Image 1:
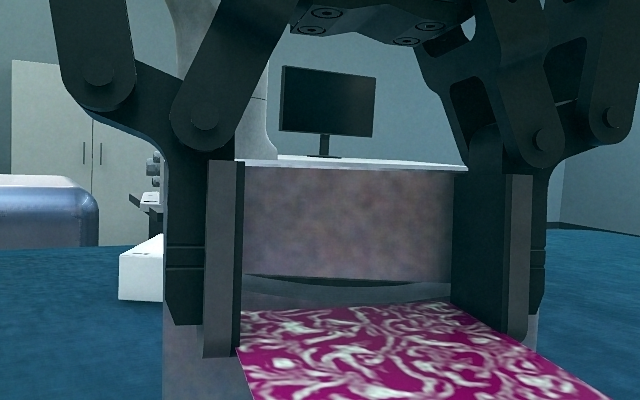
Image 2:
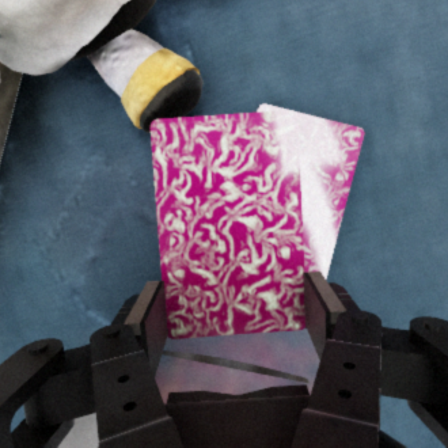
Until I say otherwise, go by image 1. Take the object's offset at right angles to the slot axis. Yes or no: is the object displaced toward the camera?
No
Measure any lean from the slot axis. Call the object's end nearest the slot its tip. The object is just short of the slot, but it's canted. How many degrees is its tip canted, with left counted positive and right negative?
+15°
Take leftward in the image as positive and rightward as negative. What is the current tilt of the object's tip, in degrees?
15°
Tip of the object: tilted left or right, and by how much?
Left by 15°
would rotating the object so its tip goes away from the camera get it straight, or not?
yes
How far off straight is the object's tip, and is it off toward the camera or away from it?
3°, toward the camera
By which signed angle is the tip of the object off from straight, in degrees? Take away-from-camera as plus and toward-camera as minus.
-3°
